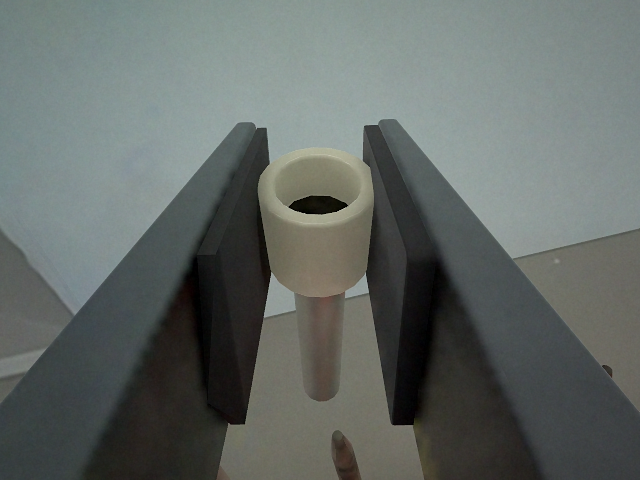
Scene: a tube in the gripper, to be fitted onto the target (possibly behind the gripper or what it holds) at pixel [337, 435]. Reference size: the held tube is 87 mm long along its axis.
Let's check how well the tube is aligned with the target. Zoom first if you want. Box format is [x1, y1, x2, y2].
[260, 320, 420, 480]
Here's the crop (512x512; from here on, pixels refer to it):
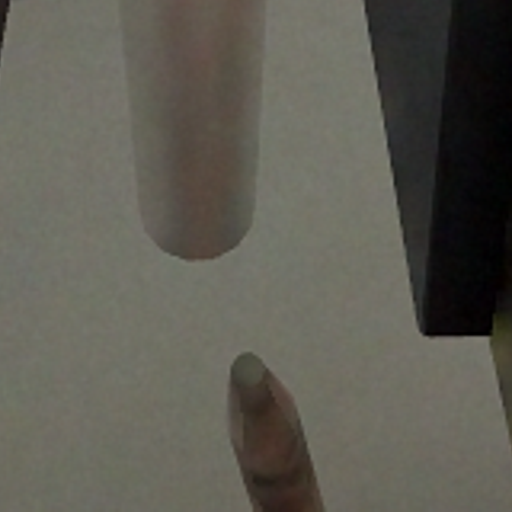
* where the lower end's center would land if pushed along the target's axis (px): [236, 335]
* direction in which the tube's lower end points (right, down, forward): [0.01, 0.67, 0.74]
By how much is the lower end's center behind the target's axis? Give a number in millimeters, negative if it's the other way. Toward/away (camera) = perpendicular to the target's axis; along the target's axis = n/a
4.3
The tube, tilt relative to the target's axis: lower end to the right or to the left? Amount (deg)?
6° left
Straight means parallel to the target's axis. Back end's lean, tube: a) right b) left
a
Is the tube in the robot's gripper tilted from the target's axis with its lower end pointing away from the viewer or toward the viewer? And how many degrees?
11° away
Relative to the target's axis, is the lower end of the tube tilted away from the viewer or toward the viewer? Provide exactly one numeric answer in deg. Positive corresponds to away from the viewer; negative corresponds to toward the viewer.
11
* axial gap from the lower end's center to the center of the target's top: 28.0 mm
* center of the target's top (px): [247, 370]
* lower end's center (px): [197, 202]
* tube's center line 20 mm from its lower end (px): [195, 113]
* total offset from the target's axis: 4.3 mm
